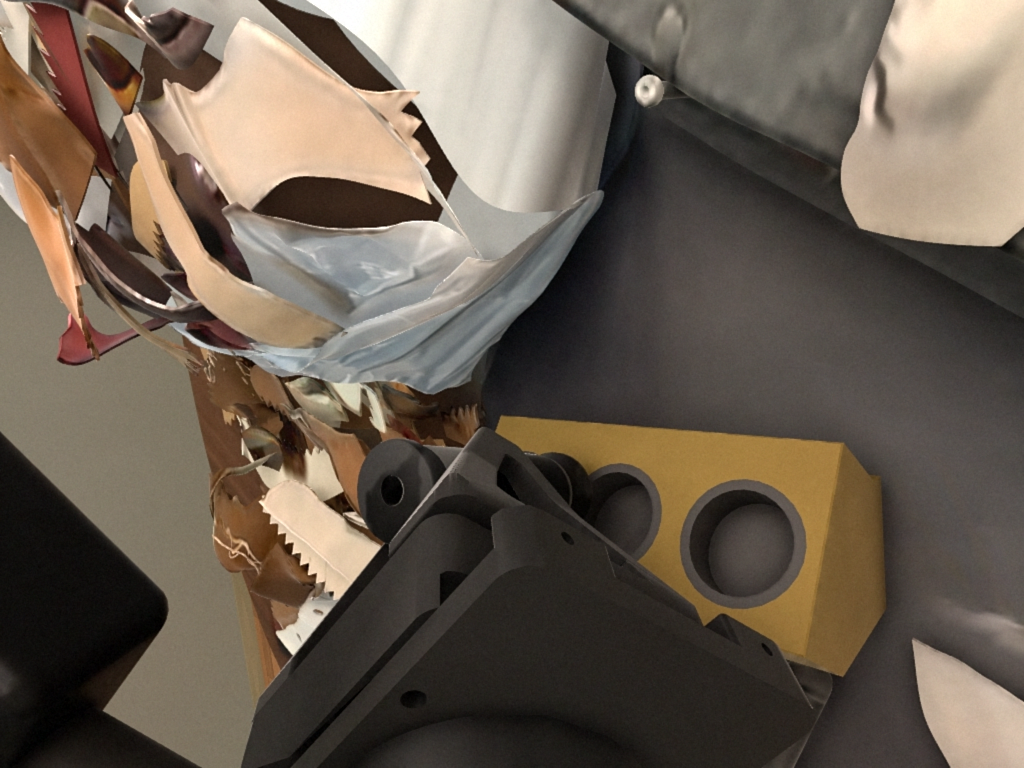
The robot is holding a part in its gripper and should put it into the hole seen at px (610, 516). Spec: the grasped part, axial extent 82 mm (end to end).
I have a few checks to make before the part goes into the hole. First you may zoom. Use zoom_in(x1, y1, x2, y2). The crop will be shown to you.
zoom_in(440, 240, 880, 680)
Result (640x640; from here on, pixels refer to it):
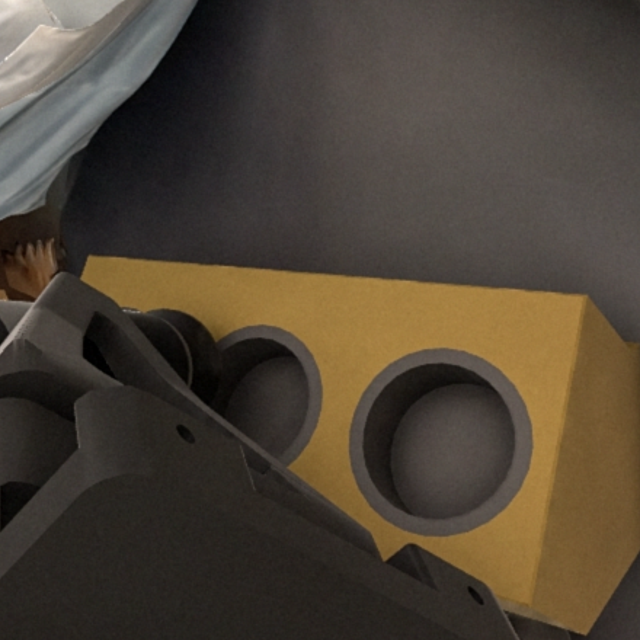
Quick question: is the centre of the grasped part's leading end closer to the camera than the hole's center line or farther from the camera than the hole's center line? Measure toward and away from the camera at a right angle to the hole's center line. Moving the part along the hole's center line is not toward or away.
Farther
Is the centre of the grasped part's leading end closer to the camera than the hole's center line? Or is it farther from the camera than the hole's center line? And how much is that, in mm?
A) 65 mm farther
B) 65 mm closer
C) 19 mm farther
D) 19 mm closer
C
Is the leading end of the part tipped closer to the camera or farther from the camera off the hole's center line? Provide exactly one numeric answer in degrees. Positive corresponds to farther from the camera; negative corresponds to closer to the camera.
+12.2
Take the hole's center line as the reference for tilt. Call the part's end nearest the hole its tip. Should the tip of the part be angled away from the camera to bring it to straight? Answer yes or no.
no
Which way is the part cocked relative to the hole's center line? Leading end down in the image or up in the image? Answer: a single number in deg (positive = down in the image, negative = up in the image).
-14.4
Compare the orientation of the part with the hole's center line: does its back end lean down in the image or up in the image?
Down
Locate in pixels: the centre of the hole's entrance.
(248, 401)
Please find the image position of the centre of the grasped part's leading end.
(173, 369)
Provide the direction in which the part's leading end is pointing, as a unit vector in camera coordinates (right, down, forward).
[0.58, 0.14, 0.80]
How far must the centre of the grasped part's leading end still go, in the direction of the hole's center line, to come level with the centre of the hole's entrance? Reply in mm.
6 mm
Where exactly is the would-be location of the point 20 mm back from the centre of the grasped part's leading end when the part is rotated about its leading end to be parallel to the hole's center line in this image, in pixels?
(124, 341)
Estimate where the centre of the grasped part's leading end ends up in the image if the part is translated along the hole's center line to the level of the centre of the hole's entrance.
(188, 377)
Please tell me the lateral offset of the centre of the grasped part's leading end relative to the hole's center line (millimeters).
20
